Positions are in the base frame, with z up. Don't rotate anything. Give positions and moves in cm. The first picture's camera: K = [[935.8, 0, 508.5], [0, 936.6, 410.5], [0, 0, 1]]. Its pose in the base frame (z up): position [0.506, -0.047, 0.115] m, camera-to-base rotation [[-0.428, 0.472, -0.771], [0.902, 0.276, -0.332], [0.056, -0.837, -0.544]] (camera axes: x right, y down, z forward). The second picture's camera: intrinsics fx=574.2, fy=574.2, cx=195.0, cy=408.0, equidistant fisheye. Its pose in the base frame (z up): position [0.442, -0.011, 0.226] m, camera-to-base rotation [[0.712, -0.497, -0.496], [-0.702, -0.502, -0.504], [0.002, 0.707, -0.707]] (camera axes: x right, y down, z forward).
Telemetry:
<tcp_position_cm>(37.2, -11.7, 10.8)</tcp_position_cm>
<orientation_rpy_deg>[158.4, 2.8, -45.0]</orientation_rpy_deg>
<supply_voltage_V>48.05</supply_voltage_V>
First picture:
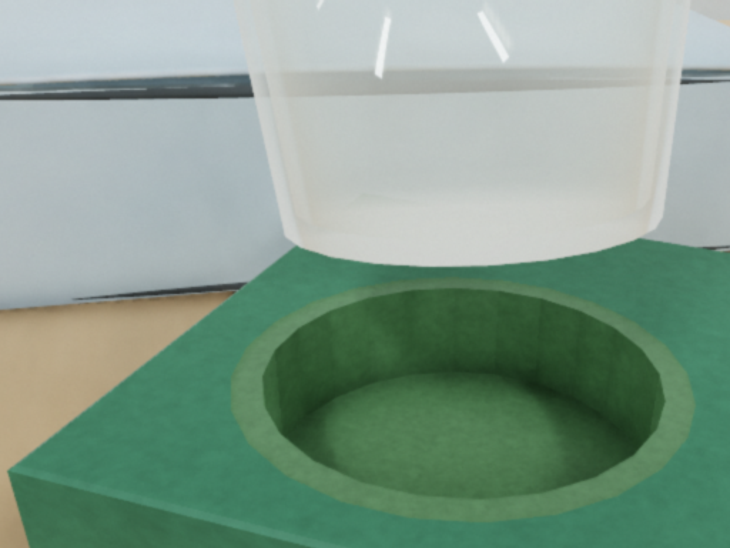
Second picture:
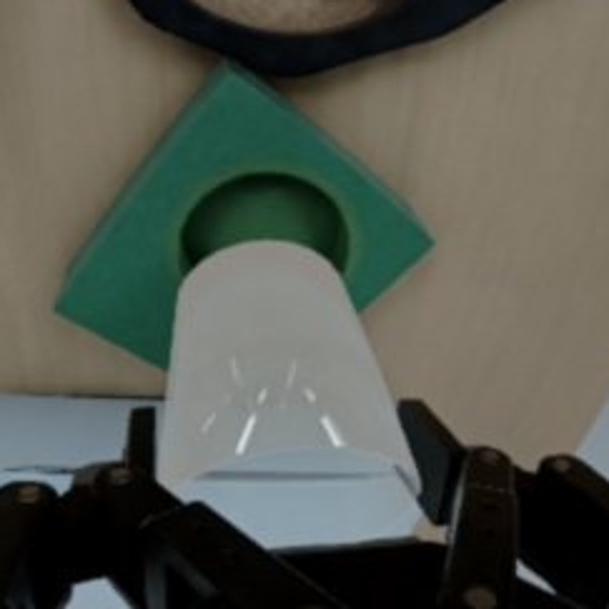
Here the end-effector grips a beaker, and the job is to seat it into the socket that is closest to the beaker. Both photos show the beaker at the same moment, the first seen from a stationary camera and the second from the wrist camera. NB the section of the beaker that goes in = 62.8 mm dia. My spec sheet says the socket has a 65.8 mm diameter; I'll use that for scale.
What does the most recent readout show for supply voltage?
48.05 V
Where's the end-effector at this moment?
(37.2, -11.7, 10.8)
